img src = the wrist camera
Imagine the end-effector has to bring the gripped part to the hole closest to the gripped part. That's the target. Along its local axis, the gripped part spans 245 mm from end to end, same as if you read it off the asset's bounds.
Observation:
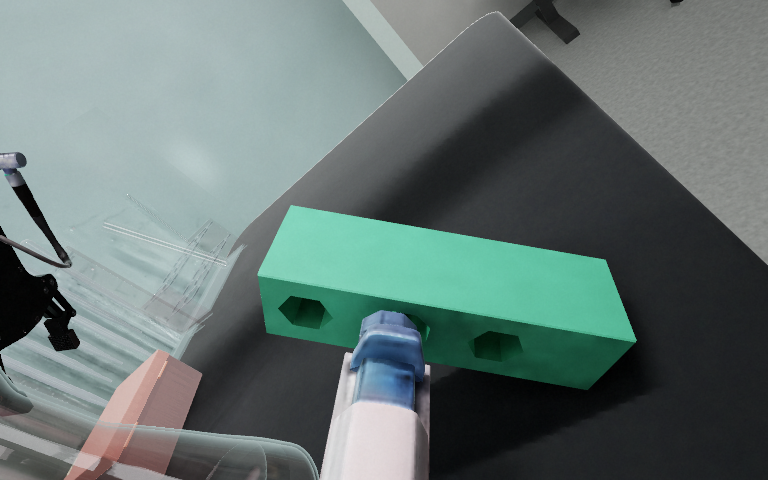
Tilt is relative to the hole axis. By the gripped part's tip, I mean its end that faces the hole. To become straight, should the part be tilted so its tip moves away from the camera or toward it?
It should be tilted so its tip moves toward the camera.

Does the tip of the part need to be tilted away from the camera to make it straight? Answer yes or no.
no

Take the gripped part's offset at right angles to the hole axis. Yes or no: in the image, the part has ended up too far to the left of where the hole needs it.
Yes

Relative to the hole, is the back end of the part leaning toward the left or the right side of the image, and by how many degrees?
Toward the right side, 2 degrees

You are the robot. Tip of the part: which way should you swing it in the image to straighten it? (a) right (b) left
a

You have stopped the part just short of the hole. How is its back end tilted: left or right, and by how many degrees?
Right, 2°

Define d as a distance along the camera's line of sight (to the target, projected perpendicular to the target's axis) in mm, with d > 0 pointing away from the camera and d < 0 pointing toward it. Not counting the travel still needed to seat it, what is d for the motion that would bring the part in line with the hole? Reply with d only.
6

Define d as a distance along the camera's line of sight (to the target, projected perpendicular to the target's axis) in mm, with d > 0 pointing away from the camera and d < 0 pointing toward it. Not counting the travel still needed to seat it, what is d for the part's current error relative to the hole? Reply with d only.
-6

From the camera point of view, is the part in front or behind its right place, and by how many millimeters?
In front, 6 mm
